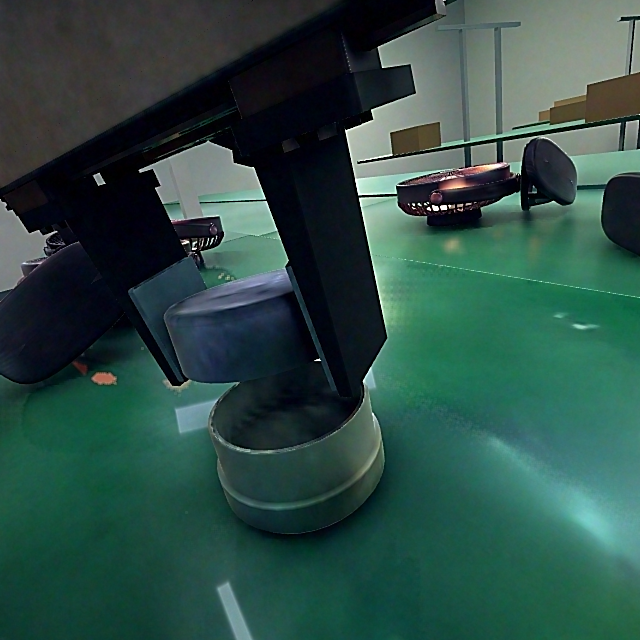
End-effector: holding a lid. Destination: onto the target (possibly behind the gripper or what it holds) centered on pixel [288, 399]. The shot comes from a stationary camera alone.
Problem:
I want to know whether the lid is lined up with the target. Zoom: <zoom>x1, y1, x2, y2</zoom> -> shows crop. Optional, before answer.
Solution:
<zoom>150, 210, 490, 550</zoom>
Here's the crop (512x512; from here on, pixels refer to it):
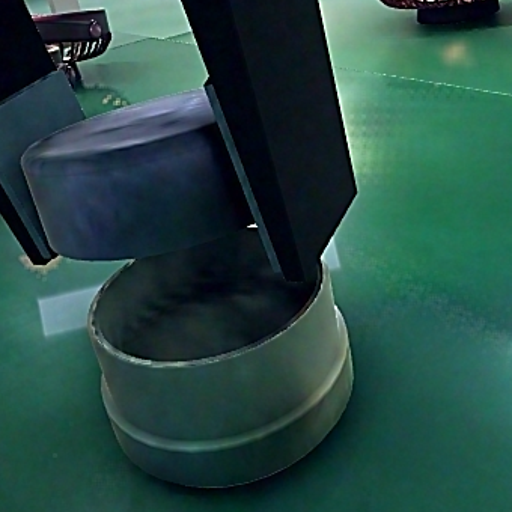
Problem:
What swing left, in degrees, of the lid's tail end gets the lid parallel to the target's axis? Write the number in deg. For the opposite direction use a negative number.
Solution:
-1
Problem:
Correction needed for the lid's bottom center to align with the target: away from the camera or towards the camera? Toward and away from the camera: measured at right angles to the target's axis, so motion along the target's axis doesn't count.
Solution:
Towards
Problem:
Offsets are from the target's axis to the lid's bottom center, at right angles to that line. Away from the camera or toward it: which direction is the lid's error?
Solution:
Away from the camera.
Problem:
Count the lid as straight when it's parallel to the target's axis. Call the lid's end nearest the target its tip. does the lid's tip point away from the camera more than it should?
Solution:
no
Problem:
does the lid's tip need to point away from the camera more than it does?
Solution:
yes
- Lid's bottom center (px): (183, 197)
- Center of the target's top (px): (207, 285)
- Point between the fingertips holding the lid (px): (183, 227)
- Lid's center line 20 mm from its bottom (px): (160, 115)
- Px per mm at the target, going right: 4.2
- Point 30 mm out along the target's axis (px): (178, 171)
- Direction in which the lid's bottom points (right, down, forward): [0.22, 0.94, 0.27]
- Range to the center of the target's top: 14.7 cm
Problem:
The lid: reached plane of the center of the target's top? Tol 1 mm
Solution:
No
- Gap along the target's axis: 0.0219 m
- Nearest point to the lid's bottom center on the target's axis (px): (187, 204)
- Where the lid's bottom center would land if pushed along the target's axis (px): (204, 276)
